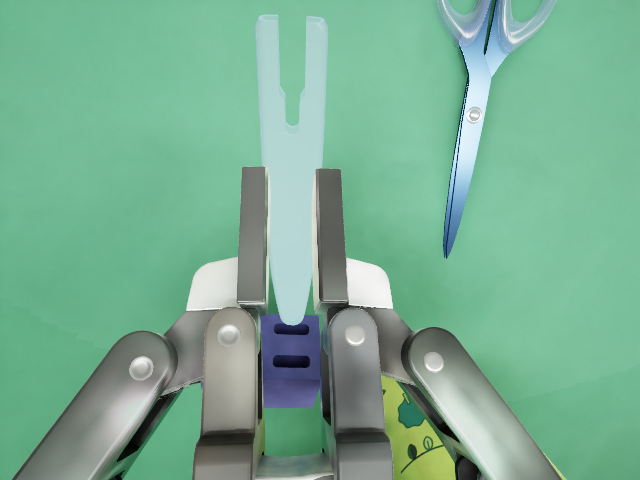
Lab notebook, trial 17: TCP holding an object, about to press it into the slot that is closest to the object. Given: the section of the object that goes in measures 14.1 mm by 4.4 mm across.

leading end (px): [292, 323]
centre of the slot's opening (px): [291, 329]
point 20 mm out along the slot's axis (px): [296, 302]
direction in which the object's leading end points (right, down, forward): [-0.05, 0.74, 0.67]

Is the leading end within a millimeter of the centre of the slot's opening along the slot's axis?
yes
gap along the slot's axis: 0.0006 m
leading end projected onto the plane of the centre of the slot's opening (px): [291, 324]
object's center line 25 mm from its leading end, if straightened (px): [298, 288]

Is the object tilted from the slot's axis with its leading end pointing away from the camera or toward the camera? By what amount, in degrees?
4° toward

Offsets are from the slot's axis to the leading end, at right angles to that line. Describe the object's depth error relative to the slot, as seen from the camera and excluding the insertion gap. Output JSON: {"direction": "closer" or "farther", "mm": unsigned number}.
{"direction": "farther", "mm": 2.3}

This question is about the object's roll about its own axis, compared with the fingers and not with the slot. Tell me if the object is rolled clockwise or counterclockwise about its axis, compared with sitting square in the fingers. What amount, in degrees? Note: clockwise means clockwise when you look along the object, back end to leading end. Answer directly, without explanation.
3° clockwise

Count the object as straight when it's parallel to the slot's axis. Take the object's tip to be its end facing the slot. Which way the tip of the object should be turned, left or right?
It should be turned to the left.
